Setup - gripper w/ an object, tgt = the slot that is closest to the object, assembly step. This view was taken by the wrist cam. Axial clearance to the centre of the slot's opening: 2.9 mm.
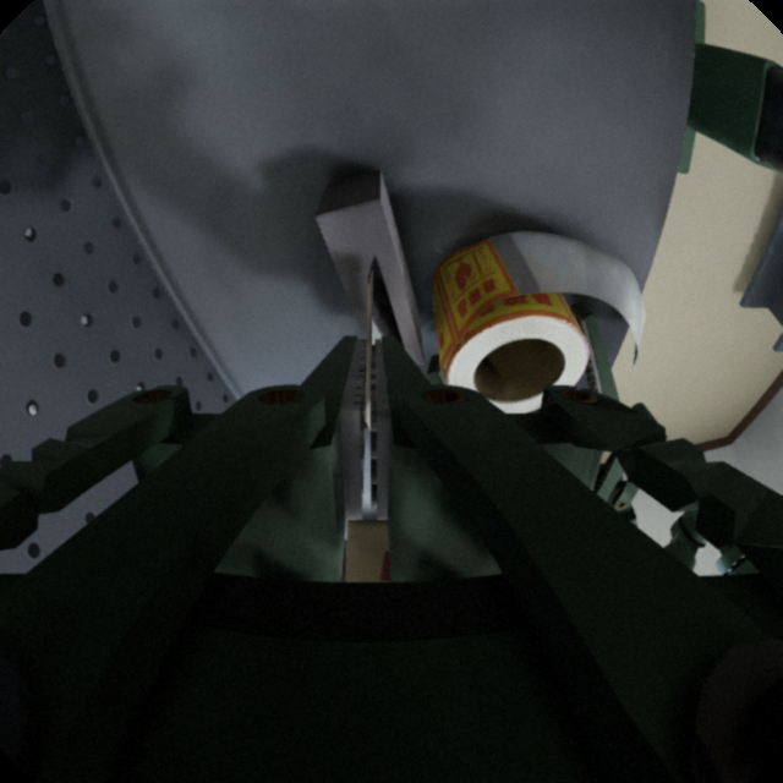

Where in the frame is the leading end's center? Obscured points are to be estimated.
[380, 318]
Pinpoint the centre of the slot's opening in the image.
[381, 310]
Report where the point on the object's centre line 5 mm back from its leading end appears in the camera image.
[381, 327]
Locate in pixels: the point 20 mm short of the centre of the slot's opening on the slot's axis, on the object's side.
[381, 344]
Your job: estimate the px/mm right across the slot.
2.4
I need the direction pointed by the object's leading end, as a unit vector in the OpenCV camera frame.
[-0.03, -0.84, 0.54]
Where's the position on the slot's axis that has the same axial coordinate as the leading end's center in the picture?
[381, 315]
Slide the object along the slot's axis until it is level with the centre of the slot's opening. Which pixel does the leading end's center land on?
[380, 313]
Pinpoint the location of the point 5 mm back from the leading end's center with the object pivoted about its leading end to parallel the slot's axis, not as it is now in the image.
[381, 326]
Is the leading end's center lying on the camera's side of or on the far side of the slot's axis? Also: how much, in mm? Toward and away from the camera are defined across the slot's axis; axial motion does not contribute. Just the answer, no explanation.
1.6 mm to the far side
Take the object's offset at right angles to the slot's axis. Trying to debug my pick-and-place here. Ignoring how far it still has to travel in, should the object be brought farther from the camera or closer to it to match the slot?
Closer
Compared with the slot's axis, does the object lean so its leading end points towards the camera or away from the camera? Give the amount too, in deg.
6° towards
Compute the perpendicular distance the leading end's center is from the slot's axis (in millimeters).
1.7
